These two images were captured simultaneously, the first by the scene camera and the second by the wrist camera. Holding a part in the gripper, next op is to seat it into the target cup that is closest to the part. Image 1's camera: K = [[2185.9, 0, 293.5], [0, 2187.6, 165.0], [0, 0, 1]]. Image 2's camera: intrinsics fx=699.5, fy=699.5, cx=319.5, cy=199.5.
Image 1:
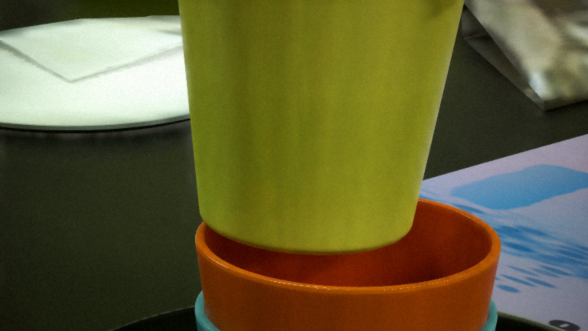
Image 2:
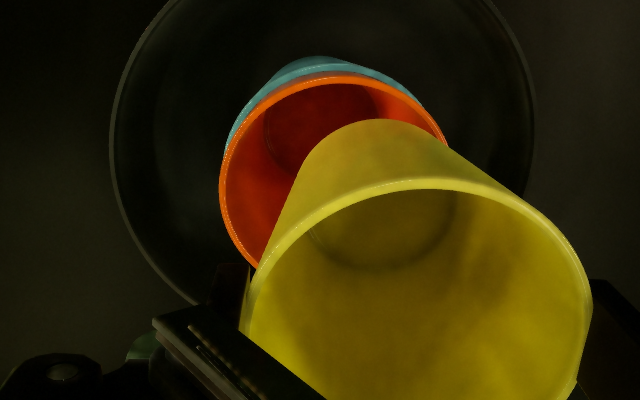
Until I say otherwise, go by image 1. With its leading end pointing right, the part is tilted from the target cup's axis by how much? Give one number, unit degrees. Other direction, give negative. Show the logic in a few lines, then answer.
Leading end at [305, 221]
50 mm back along its center line: [317, 33]
If it were straight, that would be at [309, 33]
The difference has a component of 8.6 px right
At about 3.98 px/mm, that's 8.6 / 3.98 = 2.2 mm
Its back end leans asin(2.2 / 50) = 3° that way, so its leading end points left
Answer: -3
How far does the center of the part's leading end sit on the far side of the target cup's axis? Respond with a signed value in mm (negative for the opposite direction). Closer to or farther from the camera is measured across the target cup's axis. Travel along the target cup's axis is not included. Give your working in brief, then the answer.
Image 1: leading end at [305, 221], target cup at [348, 236]
Image 2: leading end at [376, 197], target cup at [338, 193]
Let g be the gap along the axis, d the offset away from image 1's camera, and s the offset to the right in image 1
s ≈ -11.1 mm
In image 1 it looks 3.4 mm out along the axis: 0.94 g + 0.33 d = 3.4
In image 2 it looks 4.5 mm out along the axis: 0.37 g + 0.92 d + 0.16 s = 4.5
Solving: g = 1.4 mm, d = 6.2 mm
Answer: 6.2
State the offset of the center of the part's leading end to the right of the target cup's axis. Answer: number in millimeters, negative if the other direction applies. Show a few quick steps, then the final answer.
Leading end at [305, 221], target cup at [348, 236]
Gap along the axis ≈ 1.5 mm
Pushed straight in, it lands at [305, 227]
Its miss has a component of 43.1 px left
Scale that way ≈ 3.89 px/mm
Offset = 43.1 / 3.89 = 11.1 mm
Answer: -11.1
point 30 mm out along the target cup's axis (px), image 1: [351, 123]
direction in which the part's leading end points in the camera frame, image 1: [-0.06, 0.95, 0.29]
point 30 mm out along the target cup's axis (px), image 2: [347, 230]
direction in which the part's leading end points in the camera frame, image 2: [-0.03, -0.39, 0.92]
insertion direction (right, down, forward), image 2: [-0.07, -0.37, 0.93]
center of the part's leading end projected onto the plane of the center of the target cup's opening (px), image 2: [376, 196]
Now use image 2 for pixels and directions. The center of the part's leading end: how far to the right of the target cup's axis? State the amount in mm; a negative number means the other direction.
11.6
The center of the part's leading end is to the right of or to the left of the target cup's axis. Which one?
right
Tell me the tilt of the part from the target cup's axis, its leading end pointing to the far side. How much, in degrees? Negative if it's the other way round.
-1
